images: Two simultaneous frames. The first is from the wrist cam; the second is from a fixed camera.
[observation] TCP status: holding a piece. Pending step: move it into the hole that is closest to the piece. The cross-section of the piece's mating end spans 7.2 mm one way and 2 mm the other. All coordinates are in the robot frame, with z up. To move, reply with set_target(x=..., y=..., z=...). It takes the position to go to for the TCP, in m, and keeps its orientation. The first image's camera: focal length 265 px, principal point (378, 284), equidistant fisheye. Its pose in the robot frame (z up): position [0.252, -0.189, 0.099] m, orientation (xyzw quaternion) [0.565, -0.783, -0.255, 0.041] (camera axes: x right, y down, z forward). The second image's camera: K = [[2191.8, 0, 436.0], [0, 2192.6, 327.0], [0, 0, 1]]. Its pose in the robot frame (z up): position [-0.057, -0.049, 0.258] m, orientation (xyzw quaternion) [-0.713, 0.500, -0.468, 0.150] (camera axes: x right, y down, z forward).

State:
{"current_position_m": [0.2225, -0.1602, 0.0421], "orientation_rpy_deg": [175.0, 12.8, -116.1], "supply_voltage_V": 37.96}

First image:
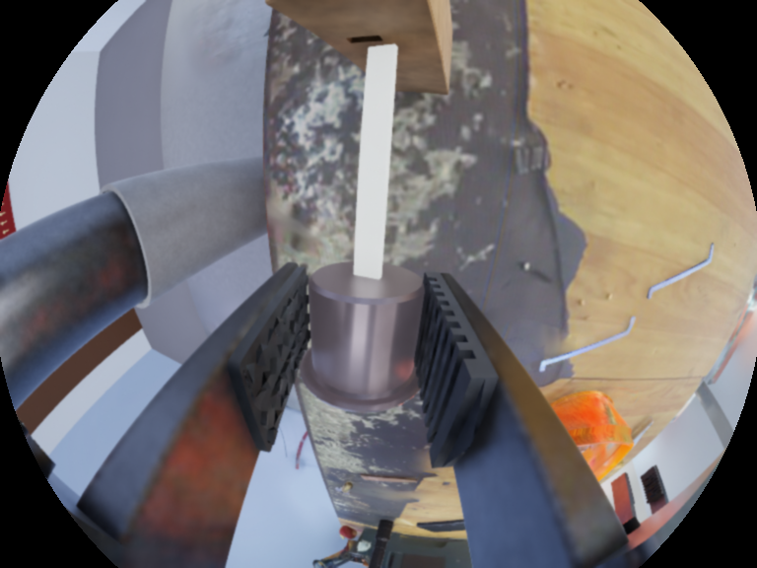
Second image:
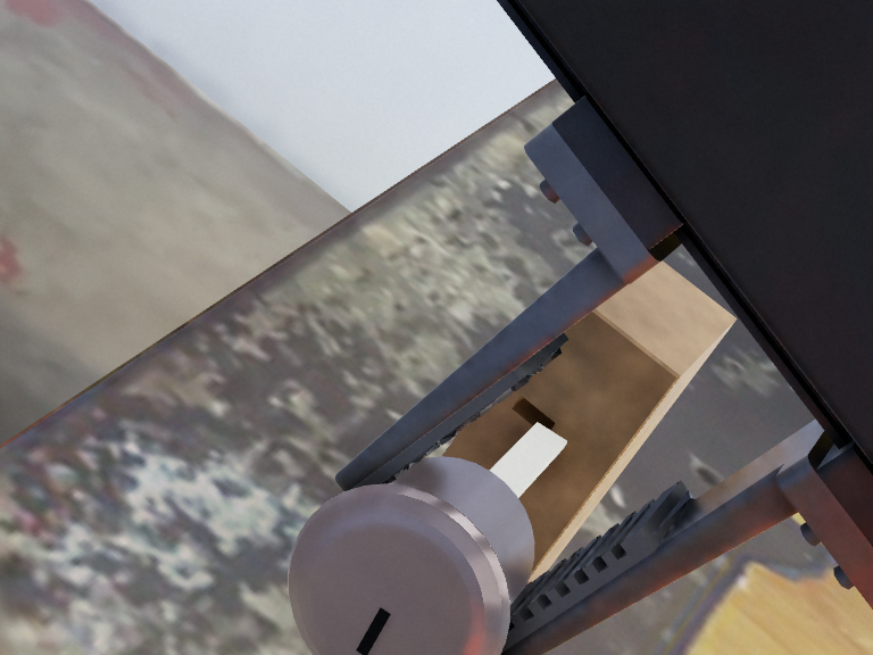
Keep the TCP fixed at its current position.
set_target(x=0.2225, y=-0.1602, z=0.0421)
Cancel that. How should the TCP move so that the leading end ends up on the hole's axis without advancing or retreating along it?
set_target(x=0.2248, y=-0.1555, z=0.0410)
